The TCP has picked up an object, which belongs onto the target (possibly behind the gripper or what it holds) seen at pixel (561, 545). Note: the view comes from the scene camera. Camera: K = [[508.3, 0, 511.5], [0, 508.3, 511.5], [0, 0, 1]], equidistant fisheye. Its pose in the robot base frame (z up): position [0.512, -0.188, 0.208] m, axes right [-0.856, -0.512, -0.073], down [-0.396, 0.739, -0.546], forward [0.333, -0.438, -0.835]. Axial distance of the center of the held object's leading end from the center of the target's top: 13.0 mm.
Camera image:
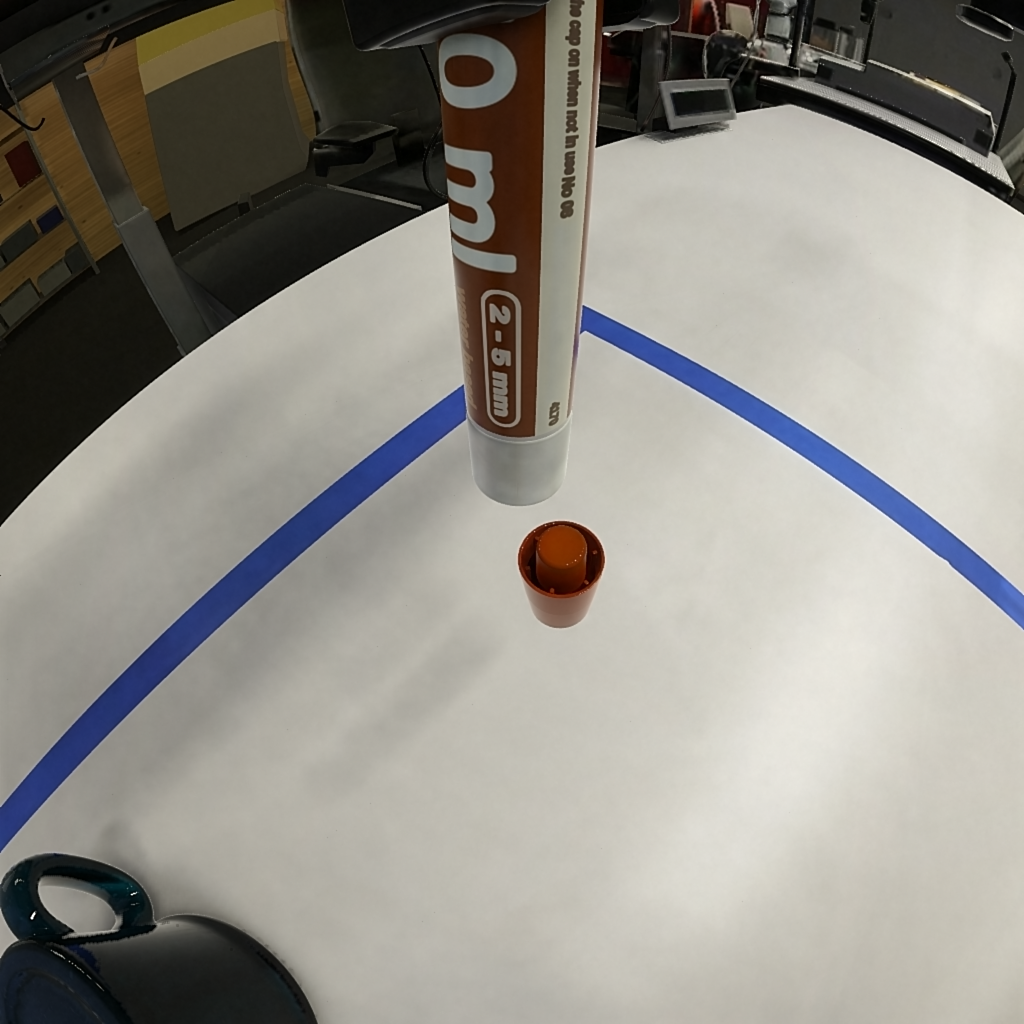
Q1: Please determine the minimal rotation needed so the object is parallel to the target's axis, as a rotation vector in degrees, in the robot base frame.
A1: [-4, 2, 0]
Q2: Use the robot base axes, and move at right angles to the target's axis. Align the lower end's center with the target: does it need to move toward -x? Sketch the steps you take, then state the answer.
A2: Move to the right ≈ 7.5 mm, along [-0.85, -0.52, 0.00]
Move away from the viewer ≈ -9.2 mm, along [0.52, -0.85, 0.00]
x: 7.5 × -0.85 + -9.2 × 0.52 = -11.2 mm
Answer: Yes
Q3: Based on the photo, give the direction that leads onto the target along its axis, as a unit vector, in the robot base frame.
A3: [0.00, 0.00, -1.00]
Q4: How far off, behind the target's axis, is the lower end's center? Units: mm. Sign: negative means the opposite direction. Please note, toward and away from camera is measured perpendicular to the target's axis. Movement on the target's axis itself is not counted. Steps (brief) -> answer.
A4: Lower end at [519, 469], target at [561, 545]
Gap along the axis ≈ 13.0 mm
Pushed straight on, it lands at [522, 507]
Its miss has a component of 38.9 px away from the viewer
Scale that way ≈ 4.21 px/mm
Offset = 38.9 / 4.21 = 9.2 mm
Answer: 9.2
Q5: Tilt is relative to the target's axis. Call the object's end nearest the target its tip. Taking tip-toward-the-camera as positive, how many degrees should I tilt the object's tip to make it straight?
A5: -3 degrees
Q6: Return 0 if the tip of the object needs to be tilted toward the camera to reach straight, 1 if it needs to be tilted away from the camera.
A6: 1
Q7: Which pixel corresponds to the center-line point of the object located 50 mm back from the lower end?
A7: [519, 206]
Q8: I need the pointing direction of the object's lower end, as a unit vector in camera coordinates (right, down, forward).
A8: [0.01, 0.59, 0.81]
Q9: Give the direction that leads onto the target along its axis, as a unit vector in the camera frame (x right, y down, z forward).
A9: [0.07, 0.55, 0.83]
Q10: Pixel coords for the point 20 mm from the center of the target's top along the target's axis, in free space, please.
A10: [562, 485]
